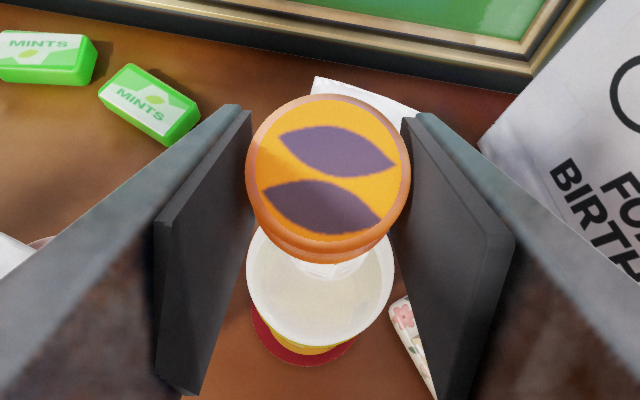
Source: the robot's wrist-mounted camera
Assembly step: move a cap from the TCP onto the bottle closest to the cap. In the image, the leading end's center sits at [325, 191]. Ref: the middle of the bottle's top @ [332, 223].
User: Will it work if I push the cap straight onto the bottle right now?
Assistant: Not yet. Swing the cap's tail end 10° away from the camera, pivoting on its leading end. Shift the cap 4 mm right and 3 mm away from the camera. Then guide it straight on.

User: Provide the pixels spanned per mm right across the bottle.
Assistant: 3.2

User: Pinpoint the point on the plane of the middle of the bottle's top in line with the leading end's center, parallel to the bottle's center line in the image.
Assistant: [318, 228]
